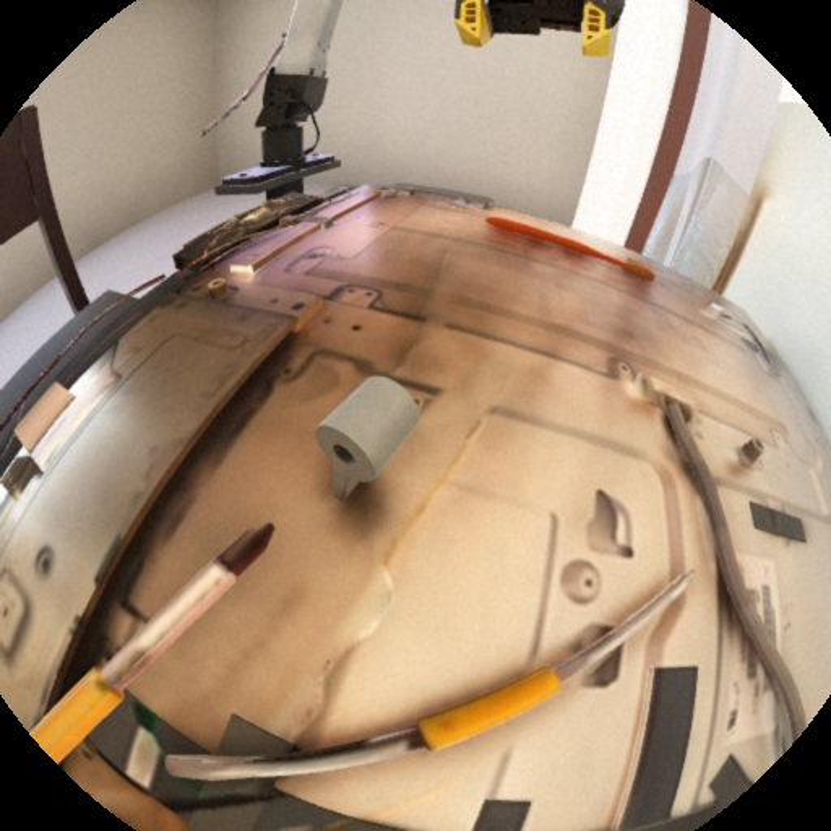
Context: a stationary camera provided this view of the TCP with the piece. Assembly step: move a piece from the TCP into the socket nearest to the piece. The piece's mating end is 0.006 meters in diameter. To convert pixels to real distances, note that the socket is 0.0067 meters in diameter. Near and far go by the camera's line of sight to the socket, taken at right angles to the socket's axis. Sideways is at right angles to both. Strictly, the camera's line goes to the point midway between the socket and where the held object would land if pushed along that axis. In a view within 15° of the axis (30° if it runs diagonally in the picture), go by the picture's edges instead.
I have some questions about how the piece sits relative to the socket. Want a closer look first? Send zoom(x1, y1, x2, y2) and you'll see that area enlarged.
zoom(110, 370, 400, 660)
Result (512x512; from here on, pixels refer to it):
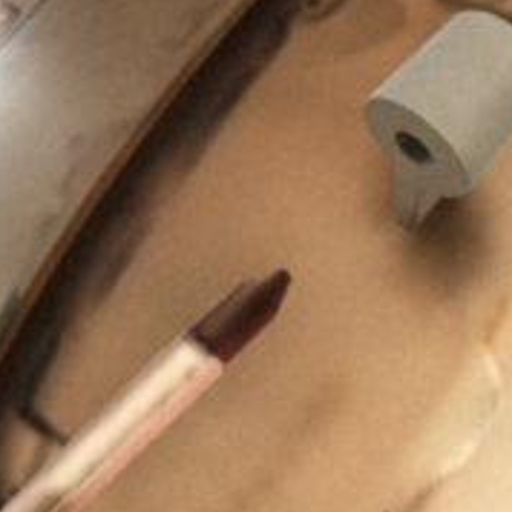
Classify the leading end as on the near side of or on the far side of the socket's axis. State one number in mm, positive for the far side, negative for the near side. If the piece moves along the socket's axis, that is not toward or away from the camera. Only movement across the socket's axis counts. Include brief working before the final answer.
Leading end at (286,273), socket at (414,149)
Gap along the axis ≈ 23.9 mm
Pushed straight in, it lands at (411,138)
Its miss has a component of 6.6 px to the near side
Scale that way ≈ 3.05 px/mm
Offset = 6.6 / 3.05 = 2.2 mm
Answer: -2.2
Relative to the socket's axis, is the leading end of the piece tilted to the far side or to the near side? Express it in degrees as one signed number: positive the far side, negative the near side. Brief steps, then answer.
If it were straight, the piece would be seen about 83° from end-on
It's seen about 74° from end-on
Its tail end leans 83 - 74 = 9° to the near side, so its leading end points to the far side
Answer: 9
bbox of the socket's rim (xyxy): [394, 130, 434, 168]
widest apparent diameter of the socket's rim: 50 px
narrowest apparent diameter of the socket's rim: 20 px
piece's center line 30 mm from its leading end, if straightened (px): (123,458)
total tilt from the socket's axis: 10 deg
